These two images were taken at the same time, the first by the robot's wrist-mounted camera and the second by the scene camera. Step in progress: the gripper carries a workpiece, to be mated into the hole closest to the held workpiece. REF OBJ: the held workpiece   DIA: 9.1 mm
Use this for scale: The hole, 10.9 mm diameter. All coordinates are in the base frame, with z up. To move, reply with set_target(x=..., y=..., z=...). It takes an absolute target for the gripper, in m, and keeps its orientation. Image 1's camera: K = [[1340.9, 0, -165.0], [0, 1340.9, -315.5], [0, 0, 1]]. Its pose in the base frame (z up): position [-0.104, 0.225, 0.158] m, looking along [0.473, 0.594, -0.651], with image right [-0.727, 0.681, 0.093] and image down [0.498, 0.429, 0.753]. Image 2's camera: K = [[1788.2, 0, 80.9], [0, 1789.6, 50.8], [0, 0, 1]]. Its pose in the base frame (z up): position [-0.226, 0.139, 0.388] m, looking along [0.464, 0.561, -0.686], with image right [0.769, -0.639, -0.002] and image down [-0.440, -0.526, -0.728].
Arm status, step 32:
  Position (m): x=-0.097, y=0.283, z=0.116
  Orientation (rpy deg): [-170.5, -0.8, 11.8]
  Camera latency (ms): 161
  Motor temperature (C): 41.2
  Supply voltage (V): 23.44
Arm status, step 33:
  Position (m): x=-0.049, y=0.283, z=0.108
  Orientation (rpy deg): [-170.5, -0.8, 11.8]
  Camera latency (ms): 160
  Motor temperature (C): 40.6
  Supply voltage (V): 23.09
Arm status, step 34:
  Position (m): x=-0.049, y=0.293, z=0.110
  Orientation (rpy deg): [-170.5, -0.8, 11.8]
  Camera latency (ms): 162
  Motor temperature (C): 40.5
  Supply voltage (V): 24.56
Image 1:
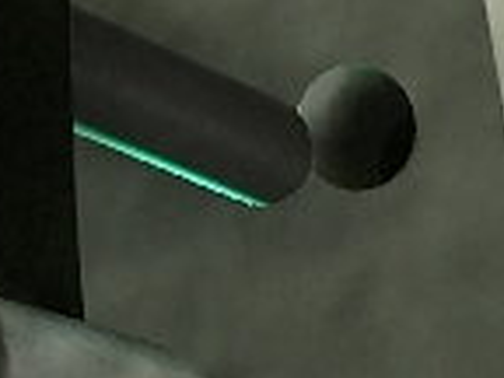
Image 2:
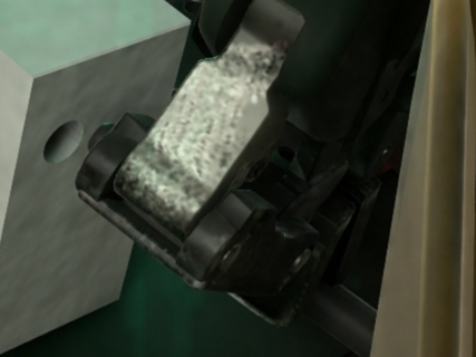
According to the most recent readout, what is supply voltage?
24.56 V
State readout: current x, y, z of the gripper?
x=-0.049, y=0.293, z=0.110
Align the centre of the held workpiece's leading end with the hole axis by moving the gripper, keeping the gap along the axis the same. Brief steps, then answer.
Now at x=-0.049, y=0.293, z=0.110
Move by x=-0.005, y=0.000, z=-0.002
x: -0.049 - 0.005 = -0.054
y: 0.293 + 0.000 = 0.293
z: 0.110 - 0.002 = 0.108
Answer: set_target(x=-0.054, y=0.293, z=0.108)
